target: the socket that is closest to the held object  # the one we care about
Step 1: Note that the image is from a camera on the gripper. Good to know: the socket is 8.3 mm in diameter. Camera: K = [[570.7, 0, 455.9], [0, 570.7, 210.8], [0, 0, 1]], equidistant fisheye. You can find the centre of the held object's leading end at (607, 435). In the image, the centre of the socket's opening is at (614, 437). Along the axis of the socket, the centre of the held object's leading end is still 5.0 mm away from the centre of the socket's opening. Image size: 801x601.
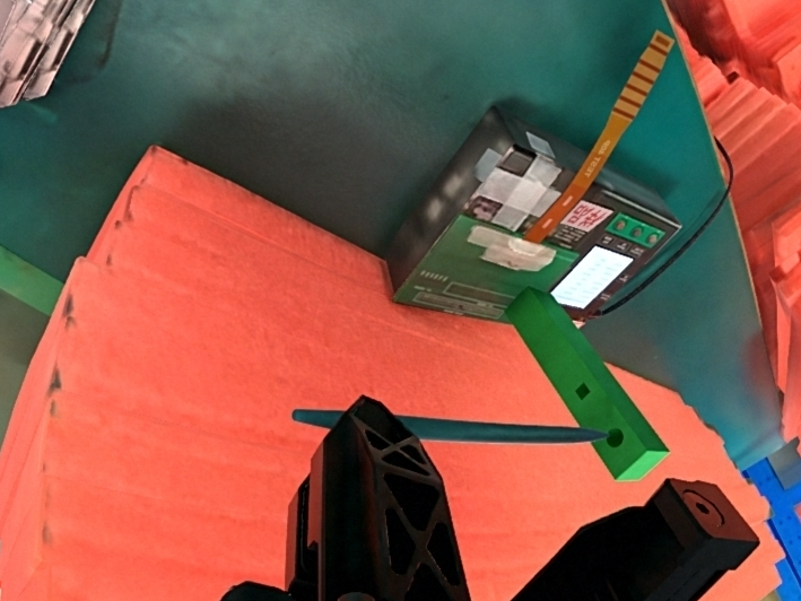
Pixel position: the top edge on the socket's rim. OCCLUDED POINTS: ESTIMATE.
(615, 427)

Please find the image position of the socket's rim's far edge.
(606, 436)

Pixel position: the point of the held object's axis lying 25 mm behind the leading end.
(571, 435)

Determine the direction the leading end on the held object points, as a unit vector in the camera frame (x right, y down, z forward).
[0.74, 0.30, 0.61]

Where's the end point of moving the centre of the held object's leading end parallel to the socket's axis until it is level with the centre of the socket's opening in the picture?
(614, 435)

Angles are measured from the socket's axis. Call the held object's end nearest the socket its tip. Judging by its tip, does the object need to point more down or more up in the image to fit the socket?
down

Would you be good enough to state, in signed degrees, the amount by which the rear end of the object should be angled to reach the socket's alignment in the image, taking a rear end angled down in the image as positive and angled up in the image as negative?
-3°

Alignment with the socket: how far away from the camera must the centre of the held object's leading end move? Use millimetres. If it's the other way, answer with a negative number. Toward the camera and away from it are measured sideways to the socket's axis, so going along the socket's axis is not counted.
-0.3
